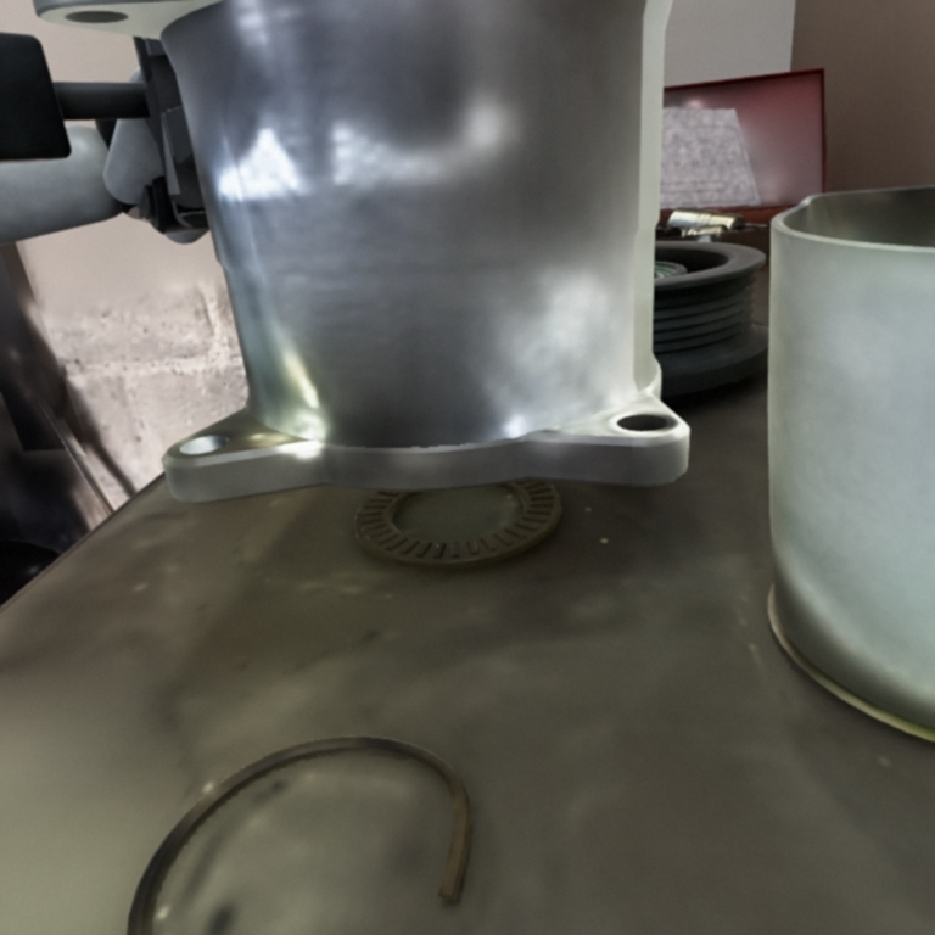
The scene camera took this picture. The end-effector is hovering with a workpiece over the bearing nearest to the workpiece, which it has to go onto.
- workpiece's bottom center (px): (454, 409)
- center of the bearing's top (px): (456, 503)
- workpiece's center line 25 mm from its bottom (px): (446, 326)
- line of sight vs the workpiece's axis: 71.2 deg
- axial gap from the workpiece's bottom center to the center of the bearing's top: 32 mm
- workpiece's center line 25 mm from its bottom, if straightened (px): (444, 327)
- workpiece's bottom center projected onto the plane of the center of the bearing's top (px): (464, 505)
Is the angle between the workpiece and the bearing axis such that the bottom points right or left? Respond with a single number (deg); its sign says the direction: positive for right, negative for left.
-1.0
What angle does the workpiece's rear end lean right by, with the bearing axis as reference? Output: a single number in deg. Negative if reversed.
+1.0
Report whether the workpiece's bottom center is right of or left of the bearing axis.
right
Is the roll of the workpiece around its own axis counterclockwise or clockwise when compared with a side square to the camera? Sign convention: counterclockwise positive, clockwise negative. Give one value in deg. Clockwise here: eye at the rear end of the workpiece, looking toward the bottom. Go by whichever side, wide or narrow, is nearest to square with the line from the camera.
-10.7
